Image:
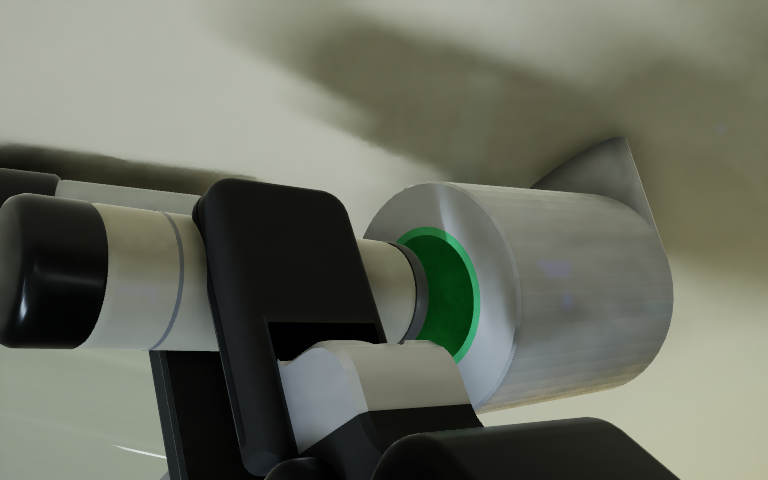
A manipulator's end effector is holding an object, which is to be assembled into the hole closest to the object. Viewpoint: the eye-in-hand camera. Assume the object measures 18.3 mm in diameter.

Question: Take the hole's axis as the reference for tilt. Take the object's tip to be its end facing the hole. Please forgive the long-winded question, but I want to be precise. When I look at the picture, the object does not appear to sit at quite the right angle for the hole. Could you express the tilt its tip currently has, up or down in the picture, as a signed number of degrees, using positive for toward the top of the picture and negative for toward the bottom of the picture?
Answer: -5°
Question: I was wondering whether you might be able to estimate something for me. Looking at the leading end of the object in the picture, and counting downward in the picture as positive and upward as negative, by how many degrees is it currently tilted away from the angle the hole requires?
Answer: +5°
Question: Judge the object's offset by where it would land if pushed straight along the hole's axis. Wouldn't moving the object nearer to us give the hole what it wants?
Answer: Yes
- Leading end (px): [391, 298]
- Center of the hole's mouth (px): [425, 300]
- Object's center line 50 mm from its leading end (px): [87, 275]
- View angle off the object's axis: 49°
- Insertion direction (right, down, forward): [0.75, 0.01, 0.66]
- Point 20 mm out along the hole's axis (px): [329, 304]
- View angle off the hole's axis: 46°
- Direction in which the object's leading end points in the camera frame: [0.76, 0.10, 0.65]
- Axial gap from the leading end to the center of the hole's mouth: 5.9 mm
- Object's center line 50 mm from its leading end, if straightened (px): [87, 312]
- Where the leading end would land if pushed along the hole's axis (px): [417, 297]
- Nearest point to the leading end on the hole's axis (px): [399, 301]
